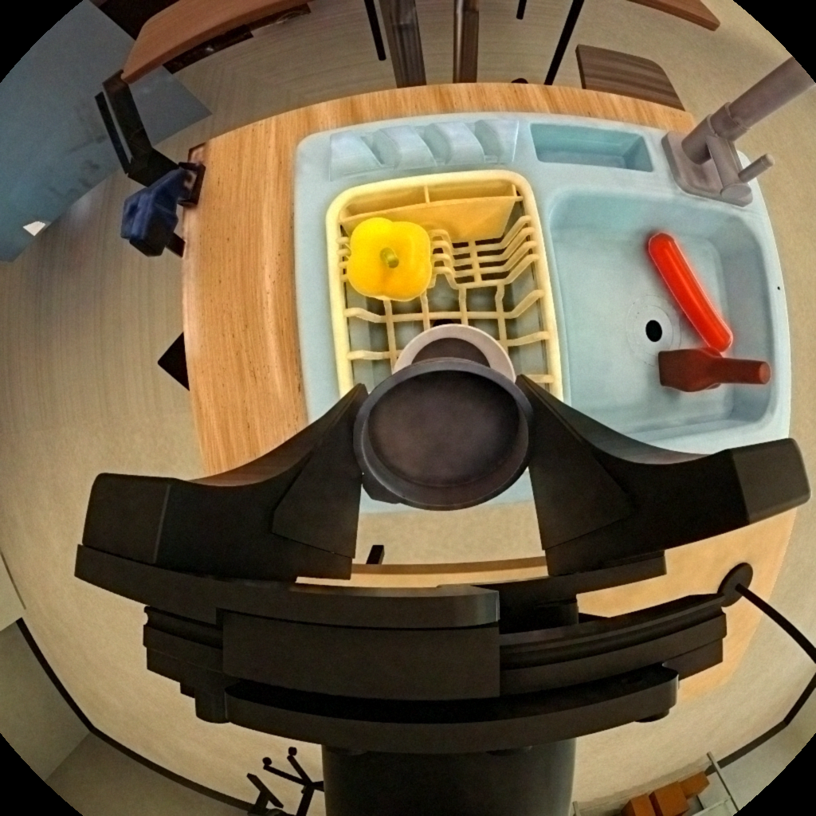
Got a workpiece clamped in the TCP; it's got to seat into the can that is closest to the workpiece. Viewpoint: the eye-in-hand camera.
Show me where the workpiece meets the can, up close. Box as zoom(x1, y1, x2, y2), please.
zoom(270, 190, 600, 520)
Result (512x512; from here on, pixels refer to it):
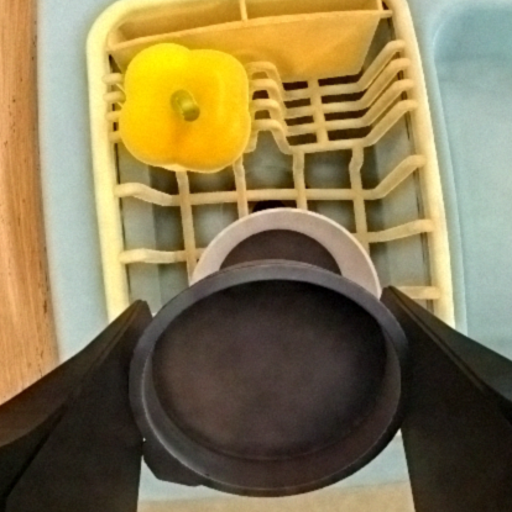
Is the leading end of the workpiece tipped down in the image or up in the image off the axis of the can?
up
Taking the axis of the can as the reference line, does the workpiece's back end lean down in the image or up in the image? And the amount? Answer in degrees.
down, 24°
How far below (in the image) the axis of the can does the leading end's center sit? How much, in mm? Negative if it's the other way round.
13.4
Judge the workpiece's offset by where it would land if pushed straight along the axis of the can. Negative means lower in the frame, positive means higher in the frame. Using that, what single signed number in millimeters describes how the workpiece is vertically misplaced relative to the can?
-13.4 mm
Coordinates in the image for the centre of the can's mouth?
[285, 305]
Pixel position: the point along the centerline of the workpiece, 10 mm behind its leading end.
[272, 394]
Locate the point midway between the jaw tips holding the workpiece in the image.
[261, 302]
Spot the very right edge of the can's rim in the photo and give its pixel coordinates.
[379, 306]
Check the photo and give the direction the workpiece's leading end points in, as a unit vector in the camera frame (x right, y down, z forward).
[0.04, -0.51, 0.86]
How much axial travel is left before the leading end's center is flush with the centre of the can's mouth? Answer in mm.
Hard to tell from nearly end-on: roughly 34 to 52 mm. A look from the side would settle it.
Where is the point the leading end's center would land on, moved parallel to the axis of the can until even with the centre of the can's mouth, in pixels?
[268, 347]
